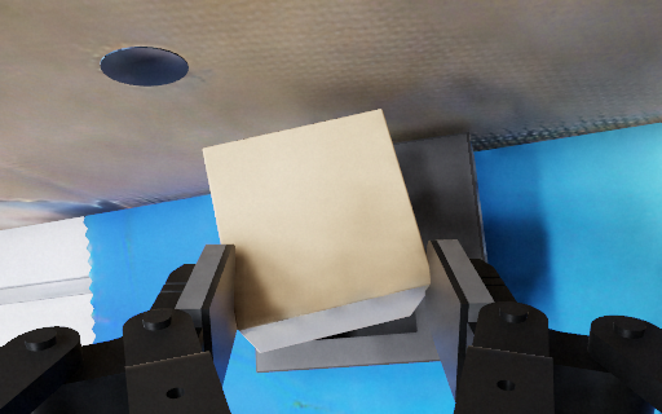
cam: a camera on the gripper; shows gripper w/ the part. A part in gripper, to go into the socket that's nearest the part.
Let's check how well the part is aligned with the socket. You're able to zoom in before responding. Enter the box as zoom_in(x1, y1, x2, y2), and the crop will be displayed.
zoom_in(180, 80, 510, 410)
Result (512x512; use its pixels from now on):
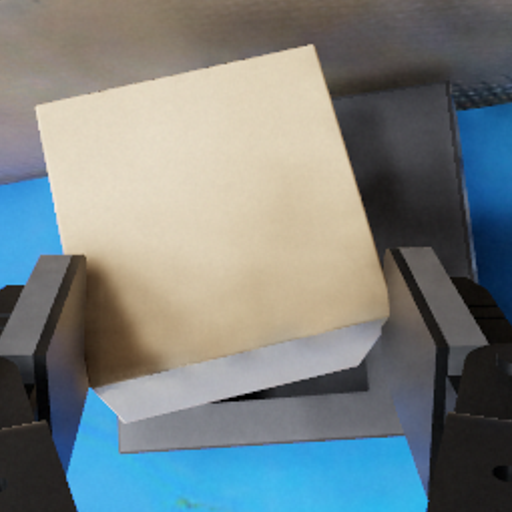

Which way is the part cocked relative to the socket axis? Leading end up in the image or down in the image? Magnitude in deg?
13 degrees down

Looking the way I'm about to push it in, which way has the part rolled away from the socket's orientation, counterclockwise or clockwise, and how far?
Counterclockwise, 10°.

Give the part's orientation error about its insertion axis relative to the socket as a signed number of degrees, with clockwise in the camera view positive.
-10°

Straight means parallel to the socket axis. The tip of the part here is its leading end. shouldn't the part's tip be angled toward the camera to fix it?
yes

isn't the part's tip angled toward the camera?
no

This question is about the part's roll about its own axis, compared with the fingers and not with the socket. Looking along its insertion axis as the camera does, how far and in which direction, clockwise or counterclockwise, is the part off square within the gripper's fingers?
It's 13° counterclockwise off square in the fingers.

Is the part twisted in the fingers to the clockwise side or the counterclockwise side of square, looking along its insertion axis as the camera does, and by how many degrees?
the counterclockwise side, 13 degrees
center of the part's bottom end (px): [214, 279]
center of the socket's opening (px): [255, 293]
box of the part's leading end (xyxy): [78, 148, 359, 424]
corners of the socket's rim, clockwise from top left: [152, 205], [347, 179], [369, 391], [164, 407]
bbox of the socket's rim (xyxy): [152, 179, 369, 407]
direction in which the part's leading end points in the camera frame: [0.00, 0.33, 0.95]
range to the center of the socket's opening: 23.9 cm
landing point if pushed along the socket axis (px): [256, 293]
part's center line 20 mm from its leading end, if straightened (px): [184, 269]
